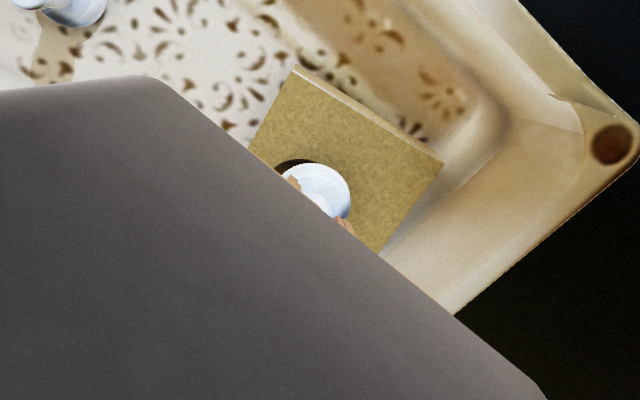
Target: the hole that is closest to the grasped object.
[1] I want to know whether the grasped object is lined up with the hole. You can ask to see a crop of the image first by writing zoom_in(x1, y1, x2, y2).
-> zoom_in(220, 70, 440, 290)
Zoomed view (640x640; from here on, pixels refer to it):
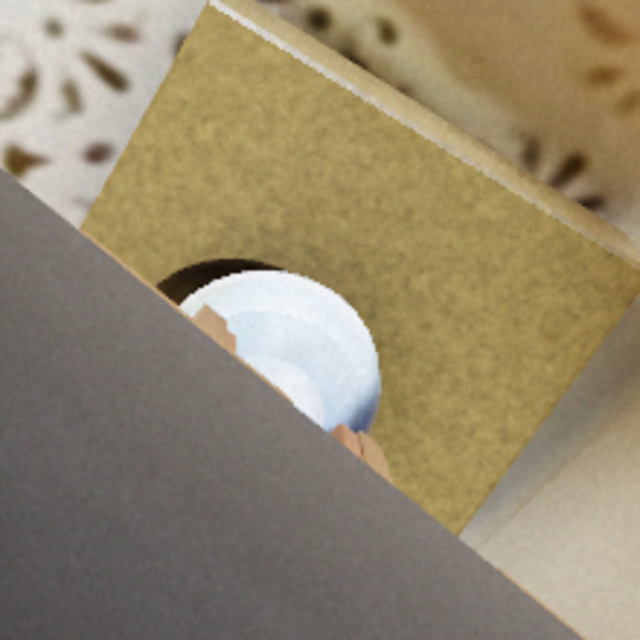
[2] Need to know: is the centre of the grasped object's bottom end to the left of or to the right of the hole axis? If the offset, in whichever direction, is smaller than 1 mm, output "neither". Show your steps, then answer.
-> Leading end at [265, 378], hole at [234, 369]
Gap along the axis ≈ 18.8 mm
Pushed straight in, it lands at [270, 335]
Its miss has a component of 31.1 px to the right
Scale that way ≈ 6.18 px/mm
Offset = 31.1 / 6.18 = 5.0 mm
So: Right
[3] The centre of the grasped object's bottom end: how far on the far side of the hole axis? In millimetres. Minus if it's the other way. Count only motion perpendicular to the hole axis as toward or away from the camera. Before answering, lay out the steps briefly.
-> Leading end at [265, 378], hole at [234, 369]
Gap along the axis ≈ 18.8 mm
Pushed straight in, it lands at [270, 335]
Its miss has a component of 39.1 px nearer to the camera
Scale that way ≈ 5.77 px/mm
Offset = 39.1 / 5.77 = 6.8 mm
So: -6.8
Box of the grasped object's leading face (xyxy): [153, 272, 378, 478]
